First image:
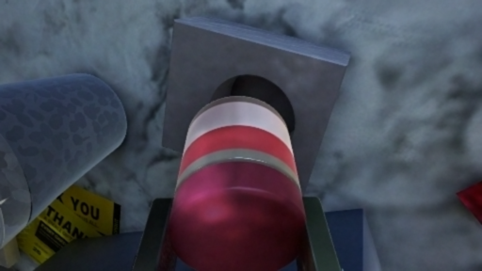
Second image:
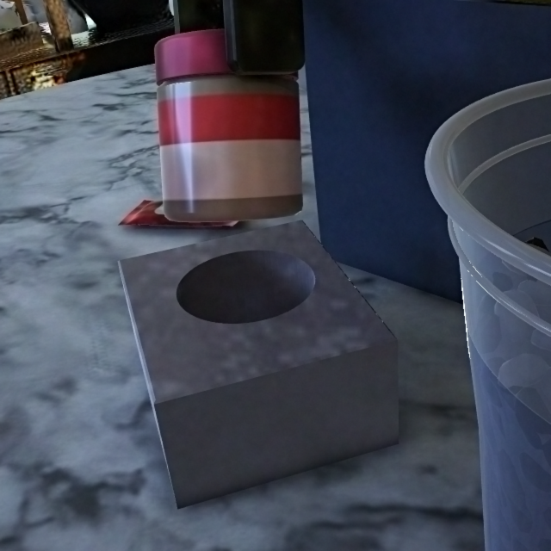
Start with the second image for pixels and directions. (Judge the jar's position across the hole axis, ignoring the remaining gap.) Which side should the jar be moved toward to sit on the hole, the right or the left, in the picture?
right

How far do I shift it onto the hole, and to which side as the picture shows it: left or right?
0.9 mm to the right

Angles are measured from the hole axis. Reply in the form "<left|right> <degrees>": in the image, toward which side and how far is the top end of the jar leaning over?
right 5

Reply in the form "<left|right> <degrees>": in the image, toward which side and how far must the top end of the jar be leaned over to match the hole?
left 5

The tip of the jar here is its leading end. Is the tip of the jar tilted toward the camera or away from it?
toward

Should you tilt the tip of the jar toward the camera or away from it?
away

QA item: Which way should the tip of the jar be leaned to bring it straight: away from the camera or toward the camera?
The tip should be leaned 23° away from the camera.

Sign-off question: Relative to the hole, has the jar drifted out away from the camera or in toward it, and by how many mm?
Out away from the camera, 2.0 mm
